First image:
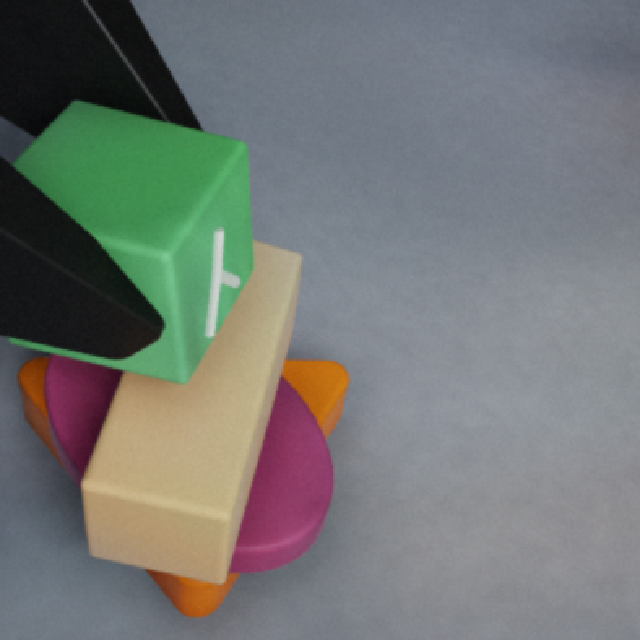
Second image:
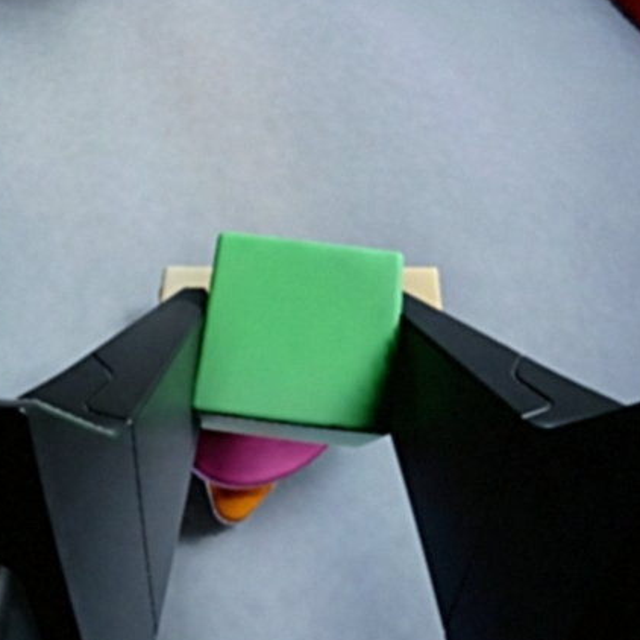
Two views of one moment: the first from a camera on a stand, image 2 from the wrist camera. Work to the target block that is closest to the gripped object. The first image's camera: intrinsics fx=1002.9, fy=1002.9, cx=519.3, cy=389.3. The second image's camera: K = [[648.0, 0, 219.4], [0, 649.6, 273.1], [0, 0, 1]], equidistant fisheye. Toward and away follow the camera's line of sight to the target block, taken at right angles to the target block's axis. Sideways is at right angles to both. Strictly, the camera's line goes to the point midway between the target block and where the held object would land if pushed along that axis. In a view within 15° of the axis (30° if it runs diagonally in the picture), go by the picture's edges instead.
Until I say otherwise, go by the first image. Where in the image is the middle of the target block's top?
[203, 351]
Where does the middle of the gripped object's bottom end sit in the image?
[139, 304]
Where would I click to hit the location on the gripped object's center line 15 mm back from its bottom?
[127, 231]
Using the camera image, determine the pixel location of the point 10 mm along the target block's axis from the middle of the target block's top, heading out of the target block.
[205, 310]
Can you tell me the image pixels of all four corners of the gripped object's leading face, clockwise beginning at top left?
[99, 230], [258, 268], [186, 389], [6, 345]
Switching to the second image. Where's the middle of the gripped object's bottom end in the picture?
[289, 364]
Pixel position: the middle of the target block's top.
[303, 316]
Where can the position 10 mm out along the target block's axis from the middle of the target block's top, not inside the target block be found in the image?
[311, 295]
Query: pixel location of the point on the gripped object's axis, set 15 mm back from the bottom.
[296, 345]
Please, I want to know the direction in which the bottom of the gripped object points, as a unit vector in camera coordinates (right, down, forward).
[0.04, 0.33, 0.94]
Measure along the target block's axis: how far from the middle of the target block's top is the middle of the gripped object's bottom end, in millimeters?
3.7 mm
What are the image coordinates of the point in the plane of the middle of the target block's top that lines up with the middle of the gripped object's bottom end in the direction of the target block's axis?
[287, 370]
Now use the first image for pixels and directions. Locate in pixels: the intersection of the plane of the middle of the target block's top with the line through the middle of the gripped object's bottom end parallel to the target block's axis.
[140, 319]
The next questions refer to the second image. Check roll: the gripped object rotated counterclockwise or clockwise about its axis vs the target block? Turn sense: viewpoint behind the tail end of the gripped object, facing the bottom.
Clockwise
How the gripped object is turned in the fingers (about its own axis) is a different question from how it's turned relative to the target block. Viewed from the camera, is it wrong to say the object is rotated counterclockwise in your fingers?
Yes
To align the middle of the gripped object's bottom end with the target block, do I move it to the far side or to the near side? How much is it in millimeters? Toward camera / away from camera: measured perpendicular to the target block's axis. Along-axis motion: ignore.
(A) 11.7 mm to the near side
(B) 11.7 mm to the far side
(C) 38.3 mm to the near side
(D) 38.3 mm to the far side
B
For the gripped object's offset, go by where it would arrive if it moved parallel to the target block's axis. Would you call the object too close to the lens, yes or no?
Yes
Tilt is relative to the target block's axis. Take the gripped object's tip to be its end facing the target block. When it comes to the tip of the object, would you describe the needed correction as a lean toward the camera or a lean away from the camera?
Toward
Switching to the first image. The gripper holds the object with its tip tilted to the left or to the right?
The tip is tilted to the right.
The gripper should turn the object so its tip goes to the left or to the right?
So the tip goes to the left.
